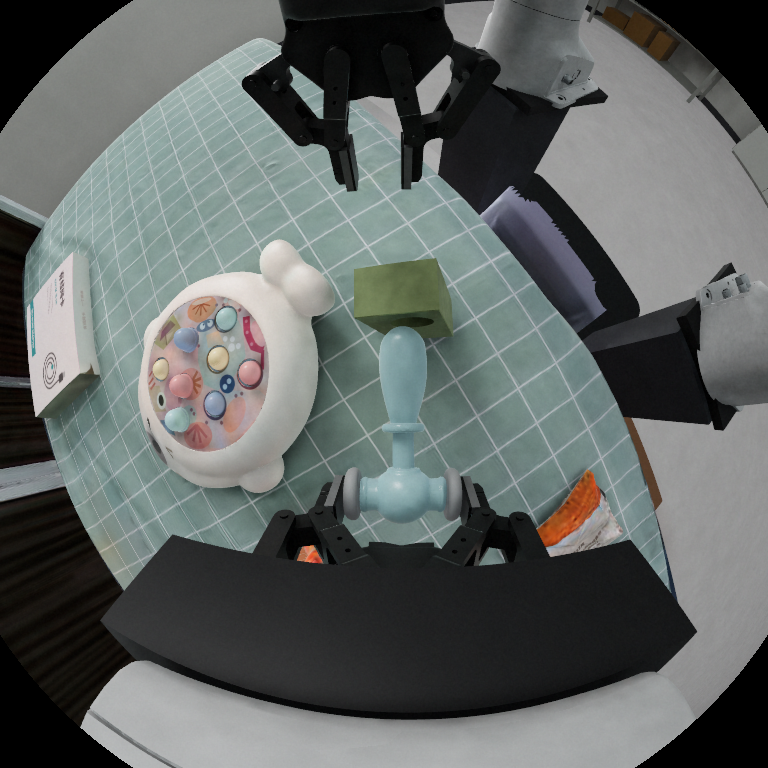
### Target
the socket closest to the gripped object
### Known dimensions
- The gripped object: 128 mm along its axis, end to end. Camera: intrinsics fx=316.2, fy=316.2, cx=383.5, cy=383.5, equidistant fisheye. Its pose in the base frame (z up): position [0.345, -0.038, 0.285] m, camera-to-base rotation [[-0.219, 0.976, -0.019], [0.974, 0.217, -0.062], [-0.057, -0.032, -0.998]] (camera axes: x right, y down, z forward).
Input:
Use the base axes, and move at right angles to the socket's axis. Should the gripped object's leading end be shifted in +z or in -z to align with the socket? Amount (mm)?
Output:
Can't tell exactly from this view: somewhere between 18.0 mm -z and 5.0 mm -z. I'd look again from closer, or from another side.
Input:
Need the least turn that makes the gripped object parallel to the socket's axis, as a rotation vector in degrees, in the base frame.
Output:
[-2, 6, 1]
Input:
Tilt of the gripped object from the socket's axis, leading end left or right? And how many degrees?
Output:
Right, 1°
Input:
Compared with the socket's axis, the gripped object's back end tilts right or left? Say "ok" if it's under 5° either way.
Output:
ok
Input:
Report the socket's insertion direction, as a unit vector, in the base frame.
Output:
[-0.97, -0.24, 0.00]
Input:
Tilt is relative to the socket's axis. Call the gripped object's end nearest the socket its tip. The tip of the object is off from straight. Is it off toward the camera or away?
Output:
away
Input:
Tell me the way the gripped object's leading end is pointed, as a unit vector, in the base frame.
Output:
[-0.97, -0.22, -0.11]
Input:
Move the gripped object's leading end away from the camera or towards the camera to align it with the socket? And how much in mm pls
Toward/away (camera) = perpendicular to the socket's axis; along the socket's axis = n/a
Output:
Hard to tell from this view: somewhere between 2.0 mm towards and 11.0 mm away. A closer look or another angle would help.
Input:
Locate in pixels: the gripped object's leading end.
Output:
(402, 327)
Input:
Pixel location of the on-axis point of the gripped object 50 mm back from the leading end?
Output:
(402, 402)
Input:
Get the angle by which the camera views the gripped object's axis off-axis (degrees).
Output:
71°
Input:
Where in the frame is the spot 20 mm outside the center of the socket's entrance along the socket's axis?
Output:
(412, 351)
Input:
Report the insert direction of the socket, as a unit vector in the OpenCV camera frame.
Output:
[-0.02, -1.00, 0.03]
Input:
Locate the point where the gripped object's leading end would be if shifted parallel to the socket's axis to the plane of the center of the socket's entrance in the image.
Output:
(402, 320)
